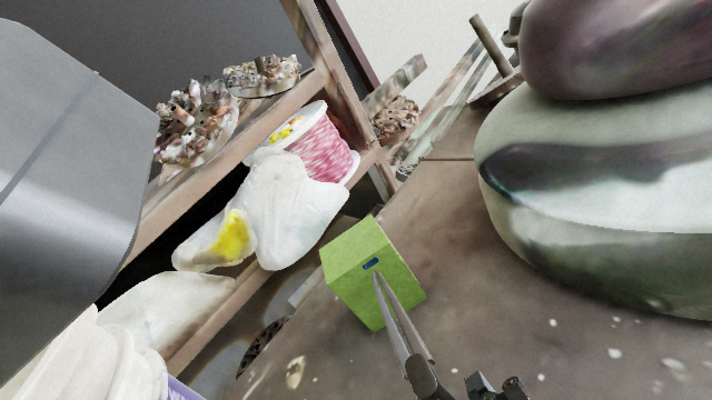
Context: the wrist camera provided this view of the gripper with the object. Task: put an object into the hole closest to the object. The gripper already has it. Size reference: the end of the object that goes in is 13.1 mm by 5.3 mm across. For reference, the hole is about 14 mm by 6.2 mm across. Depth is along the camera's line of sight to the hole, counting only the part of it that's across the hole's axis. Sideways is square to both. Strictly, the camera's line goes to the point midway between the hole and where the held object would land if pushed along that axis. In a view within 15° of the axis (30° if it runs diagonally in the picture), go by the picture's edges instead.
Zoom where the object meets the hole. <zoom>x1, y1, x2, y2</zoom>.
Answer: <zoom>320, 220, 440, 340</zoom>
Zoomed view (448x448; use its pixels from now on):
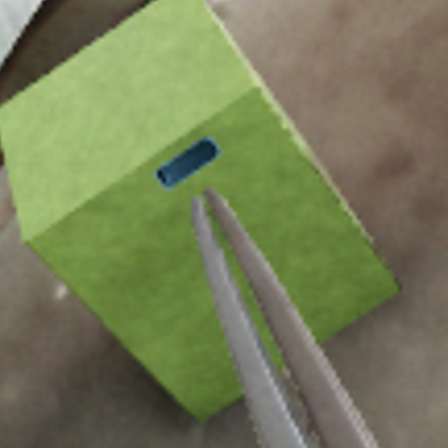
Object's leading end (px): x=201, y=196
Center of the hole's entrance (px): x=187, y=162
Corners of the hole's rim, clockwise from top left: x=154, y=172, x=207, y=135, x=221, y=153, x=168, y=189
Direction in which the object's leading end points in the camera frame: [-0.26, -0.46, 0.85]
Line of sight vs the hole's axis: 40°
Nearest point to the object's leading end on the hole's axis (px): x=199, y=188
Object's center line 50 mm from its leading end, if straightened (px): x=285, y=373
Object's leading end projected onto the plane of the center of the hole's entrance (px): x=189, y=170

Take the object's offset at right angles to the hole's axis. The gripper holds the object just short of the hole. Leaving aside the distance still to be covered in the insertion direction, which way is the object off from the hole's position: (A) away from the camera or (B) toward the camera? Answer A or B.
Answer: A

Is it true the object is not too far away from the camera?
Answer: No

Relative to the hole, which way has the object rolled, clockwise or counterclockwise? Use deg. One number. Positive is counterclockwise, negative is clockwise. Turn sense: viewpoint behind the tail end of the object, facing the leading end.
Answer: 2

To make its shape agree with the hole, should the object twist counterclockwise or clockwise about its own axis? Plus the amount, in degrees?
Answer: Clockwise, 2°

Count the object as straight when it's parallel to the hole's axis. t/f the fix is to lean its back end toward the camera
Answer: true

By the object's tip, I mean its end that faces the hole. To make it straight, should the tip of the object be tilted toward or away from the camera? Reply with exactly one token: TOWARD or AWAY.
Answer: AWAY
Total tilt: 4°
